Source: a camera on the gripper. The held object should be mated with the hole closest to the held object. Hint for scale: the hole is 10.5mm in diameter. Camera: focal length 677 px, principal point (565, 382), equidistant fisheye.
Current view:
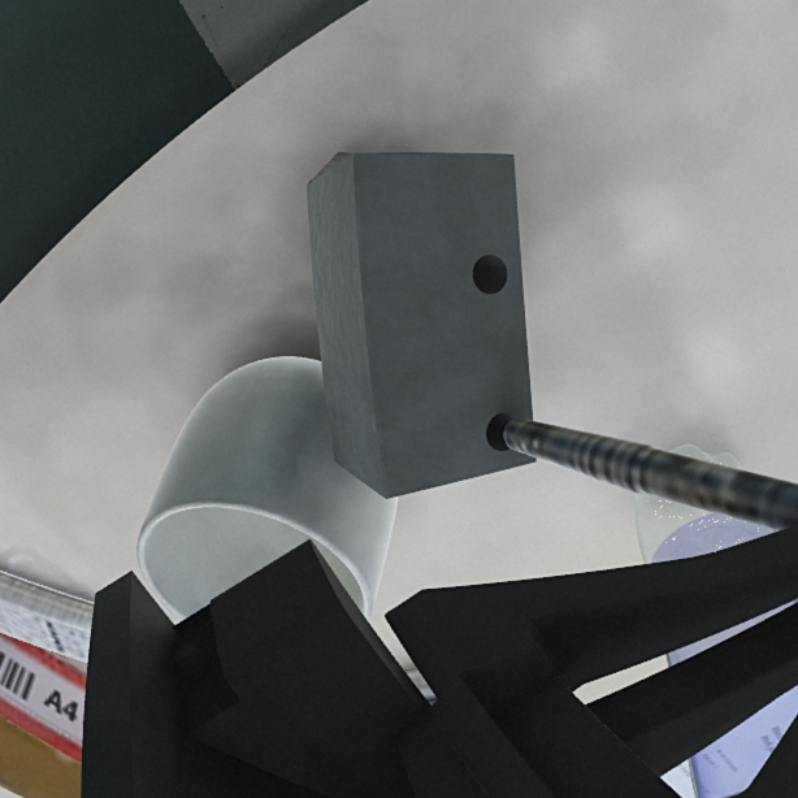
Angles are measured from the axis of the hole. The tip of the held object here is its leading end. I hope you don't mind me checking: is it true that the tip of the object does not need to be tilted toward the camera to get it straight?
Yes
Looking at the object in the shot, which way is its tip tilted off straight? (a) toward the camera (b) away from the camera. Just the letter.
a
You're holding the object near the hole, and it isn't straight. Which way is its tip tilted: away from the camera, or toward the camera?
toward
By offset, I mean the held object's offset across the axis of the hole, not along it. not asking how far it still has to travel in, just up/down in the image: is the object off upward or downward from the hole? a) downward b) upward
b
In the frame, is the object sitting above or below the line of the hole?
Above
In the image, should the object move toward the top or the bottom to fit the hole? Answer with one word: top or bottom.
bottom
